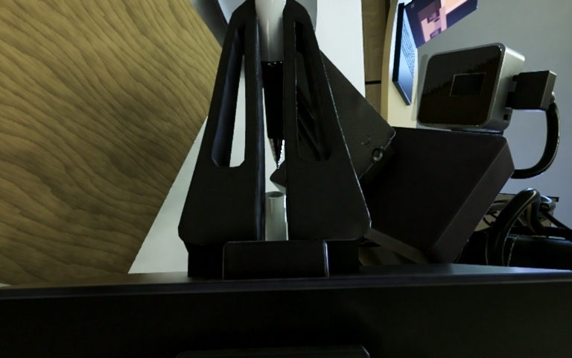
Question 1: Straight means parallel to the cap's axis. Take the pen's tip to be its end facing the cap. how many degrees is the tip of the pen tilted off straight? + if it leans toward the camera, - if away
-9°

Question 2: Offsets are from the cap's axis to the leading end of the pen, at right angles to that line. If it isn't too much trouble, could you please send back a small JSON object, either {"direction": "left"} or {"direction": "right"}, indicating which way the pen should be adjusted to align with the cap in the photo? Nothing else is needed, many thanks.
{"direction": "left"}

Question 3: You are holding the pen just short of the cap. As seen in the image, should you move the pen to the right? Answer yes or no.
No

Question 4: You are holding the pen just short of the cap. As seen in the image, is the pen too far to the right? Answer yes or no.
Yes

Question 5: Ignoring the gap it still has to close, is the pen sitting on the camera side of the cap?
Yes

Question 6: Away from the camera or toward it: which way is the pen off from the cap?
toward
